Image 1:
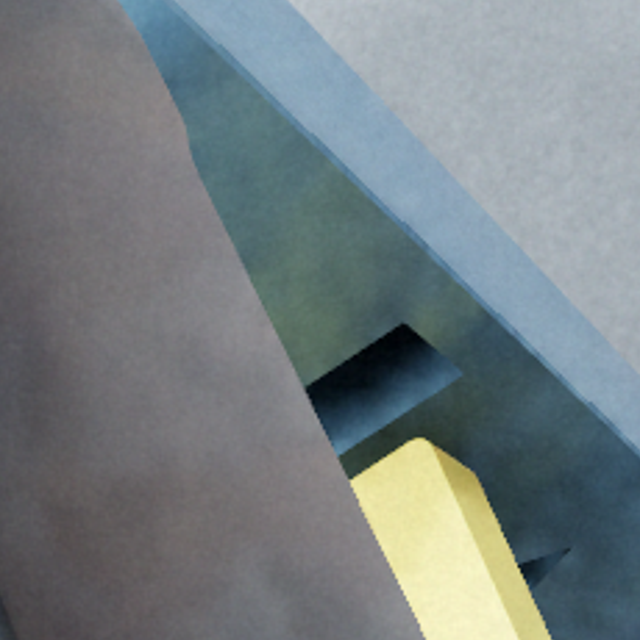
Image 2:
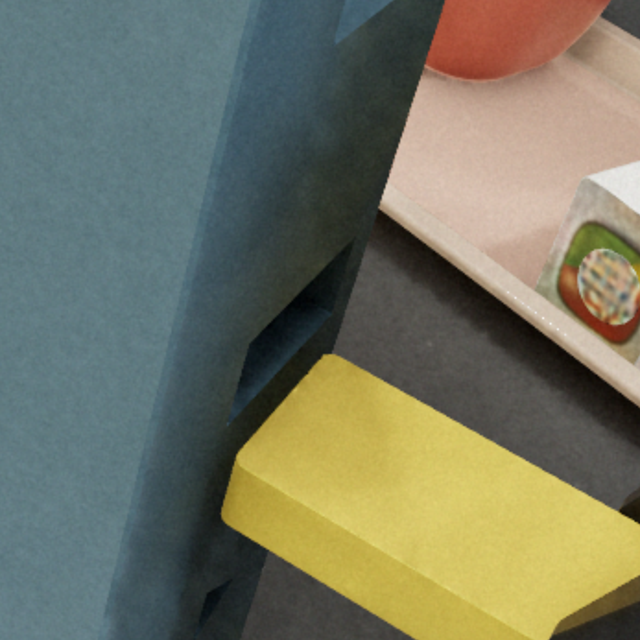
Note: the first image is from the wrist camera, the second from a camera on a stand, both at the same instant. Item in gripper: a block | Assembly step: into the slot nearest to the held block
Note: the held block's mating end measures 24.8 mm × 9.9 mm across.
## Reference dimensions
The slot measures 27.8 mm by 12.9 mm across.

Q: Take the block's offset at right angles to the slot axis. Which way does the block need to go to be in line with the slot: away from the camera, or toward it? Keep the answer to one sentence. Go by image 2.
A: It needs to go toward the camera.
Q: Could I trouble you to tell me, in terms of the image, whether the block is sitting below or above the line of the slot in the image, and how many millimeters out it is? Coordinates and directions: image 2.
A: Below, 12 mm
